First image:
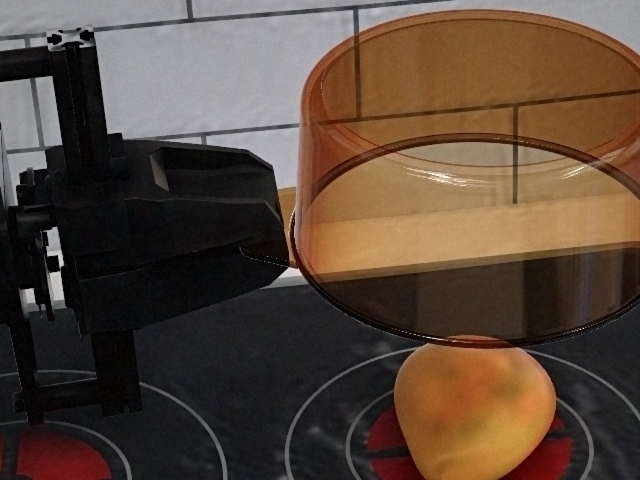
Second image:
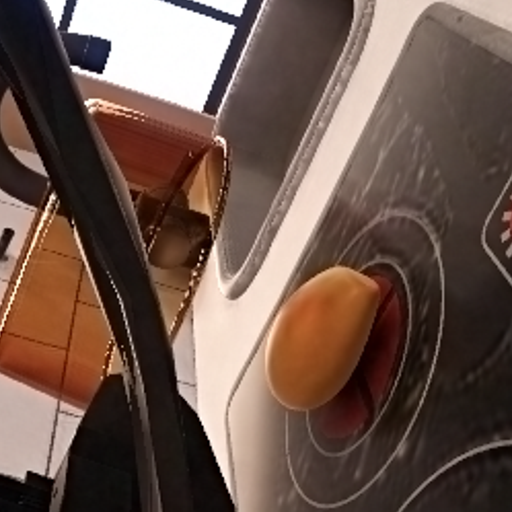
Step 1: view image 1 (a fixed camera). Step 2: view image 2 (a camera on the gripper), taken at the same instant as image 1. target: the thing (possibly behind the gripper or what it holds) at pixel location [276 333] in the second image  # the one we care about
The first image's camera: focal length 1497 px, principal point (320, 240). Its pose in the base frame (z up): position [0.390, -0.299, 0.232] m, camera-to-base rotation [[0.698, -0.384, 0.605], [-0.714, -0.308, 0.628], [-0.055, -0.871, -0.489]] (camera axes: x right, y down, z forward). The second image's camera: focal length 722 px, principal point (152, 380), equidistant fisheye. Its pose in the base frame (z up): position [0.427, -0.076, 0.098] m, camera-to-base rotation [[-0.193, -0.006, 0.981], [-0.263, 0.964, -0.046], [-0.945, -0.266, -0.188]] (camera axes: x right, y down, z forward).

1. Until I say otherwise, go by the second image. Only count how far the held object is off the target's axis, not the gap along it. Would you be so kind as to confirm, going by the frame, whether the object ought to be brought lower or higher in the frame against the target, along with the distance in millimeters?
Lower, 4.7 mm

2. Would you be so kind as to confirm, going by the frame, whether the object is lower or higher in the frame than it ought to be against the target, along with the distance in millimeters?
Higher, 4.7 mm

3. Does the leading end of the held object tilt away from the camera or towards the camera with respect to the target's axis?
away

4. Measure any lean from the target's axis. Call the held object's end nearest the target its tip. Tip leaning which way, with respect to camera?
Away from the camera.

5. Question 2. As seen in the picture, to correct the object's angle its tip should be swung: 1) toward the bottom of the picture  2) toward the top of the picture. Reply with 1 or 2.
2

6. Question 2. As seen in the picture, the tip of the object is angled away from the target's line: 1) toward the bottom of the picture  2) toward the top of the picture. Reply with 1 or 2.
1
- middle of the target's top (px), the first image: (464, 357)
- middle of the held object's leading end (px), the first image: (478, 233)
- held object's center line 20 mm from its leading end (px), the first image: (480, 157)
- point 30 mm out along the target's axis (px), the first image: (463, 249)
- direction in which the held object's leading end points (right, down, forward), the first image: [0.03, 0.83, 0.56]
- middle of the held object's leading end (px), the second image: (162, 280)
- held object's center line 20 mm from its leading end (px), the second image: (94, 253)
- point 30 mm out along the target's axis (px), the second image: (178, 302)
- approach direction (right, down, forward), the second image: [0.95, 0.27, 0.19]
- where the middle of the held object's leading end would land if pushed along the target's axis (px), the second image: (281, 317)
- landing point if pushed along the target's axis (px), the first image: (478, 365)
